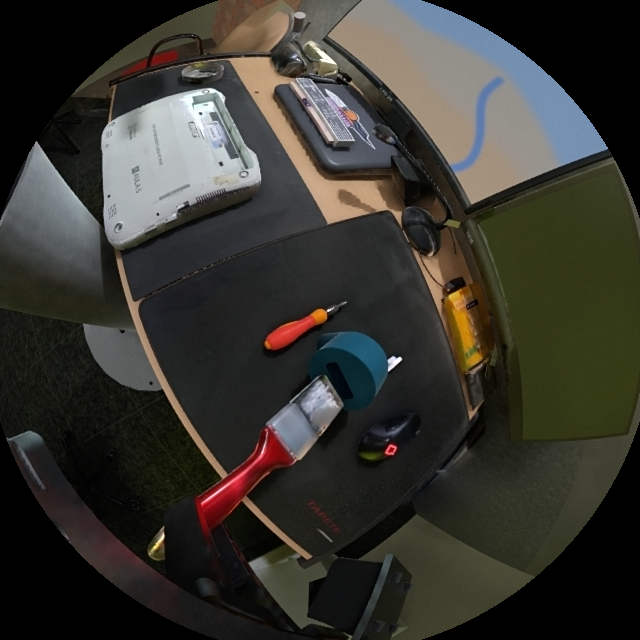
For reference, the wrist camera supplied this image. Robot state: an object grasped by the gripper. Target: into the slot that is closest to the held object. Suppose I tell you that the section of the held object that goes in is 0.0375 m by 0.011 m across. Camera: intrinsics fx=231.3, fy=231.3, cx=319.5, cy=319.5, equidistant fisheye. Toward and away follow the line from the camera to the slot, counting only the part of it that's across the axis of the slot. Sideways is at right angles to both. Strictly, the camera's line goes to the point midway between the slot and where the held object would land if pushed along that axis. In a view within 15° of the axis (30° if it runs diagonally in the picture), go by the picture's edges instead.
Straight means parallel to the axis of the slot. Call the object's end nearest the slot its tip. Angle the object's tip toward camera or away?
toward
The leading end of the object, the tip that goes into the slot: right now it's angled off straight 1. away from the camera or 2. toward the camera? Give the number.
1
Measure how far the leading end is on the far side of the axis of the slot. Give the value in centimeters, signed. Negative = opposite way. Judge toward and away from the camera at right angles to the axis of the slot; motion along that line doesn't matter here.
1.0
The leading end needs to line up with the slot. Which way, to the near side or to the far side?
near side
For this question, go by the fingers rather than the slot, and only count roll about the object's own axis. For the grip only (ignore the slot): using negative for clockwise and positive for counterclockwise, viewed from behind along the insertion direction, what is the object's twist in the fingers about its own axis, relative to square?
5.5°
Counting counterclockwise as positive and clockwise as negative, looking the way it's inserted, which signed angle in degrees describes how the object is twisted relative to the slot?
5.7°
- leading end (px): (332, 390)
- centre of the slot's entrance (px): (339, 381)
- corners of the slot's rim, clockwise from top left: (324, 364), (336, 361), (354, 398), (342, 399)
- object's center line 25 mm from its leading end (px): (318, 406)
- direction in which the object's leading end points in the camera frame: [0.52, -0.32, 0.79]
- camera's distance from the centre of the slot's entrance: 21.6 cm
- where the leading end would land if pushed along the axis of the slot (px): (335, 386)
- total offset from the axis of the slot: 1.0 cm
